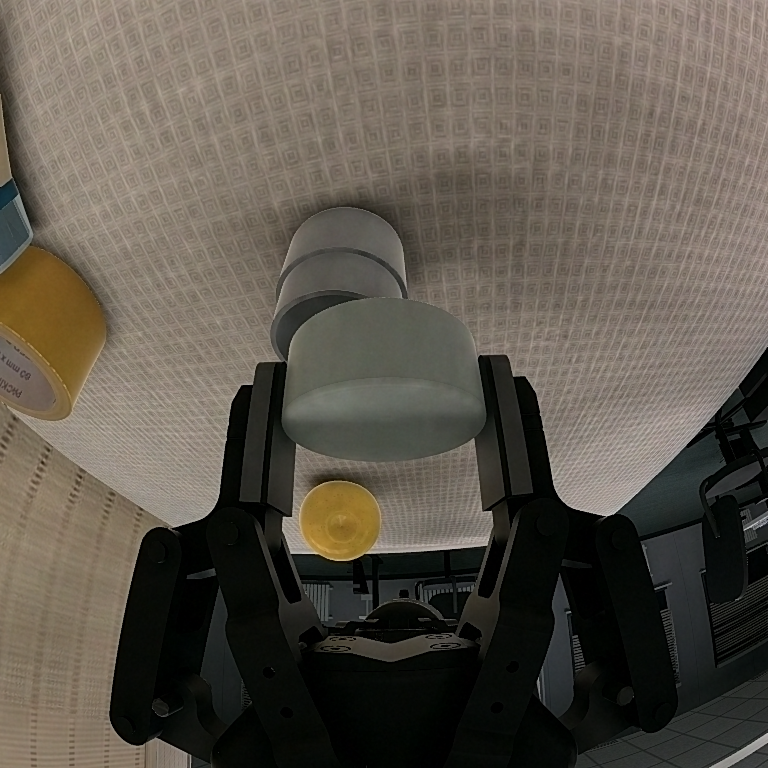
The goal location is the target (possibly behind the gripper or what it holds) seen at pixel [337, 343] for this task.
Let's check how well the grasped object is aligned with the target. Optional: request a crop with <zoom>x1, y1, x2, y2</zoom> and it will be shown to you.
<zoom>200, 150, 560, 510</zoom>
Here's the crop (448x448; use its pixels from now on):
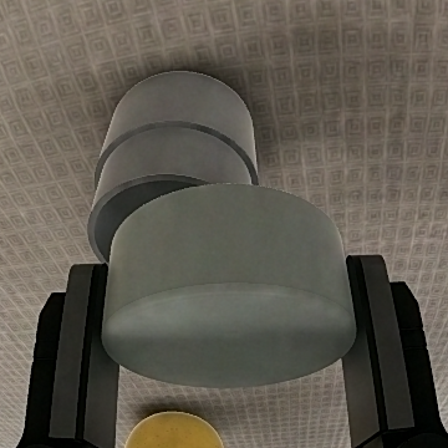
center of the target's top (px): [170, 241]
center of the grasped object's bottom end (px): [227, 259]
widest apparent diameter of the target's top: 167 px
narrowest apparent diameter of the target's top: 116 px
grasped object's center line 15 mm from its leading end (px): [228, 320]
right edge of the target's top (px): [255, 244]
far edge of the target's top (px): [171, 292]
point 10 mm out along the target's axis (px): [167, 269]
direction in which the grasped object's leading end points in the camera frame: [-0.02, -0.88, 0.48]
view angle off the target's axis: 46 deg
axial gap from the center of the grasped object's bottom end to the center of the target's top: 17 mm
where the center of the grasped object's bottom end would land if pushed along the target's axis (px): [226, 209]
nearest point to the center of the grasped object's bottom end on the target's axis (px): [166, 290]
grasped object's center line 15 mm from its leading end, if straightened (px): [227, 314]

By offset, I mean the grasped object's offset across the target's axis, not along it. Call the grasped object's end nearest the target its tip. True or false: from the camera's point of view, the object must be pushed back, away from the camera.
True

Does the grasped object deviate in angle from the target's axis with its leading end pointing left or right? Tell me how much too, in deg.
1 deg left

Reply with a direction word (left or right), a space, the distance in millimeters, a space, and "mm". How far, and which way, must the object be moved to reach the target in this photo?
left 14 mm

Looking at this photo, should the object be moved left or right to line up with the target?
It should be moved left.

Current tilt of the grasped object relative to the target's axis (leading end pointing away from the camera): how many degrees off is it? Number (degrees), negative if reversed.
-9
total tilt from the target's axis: 9 deg
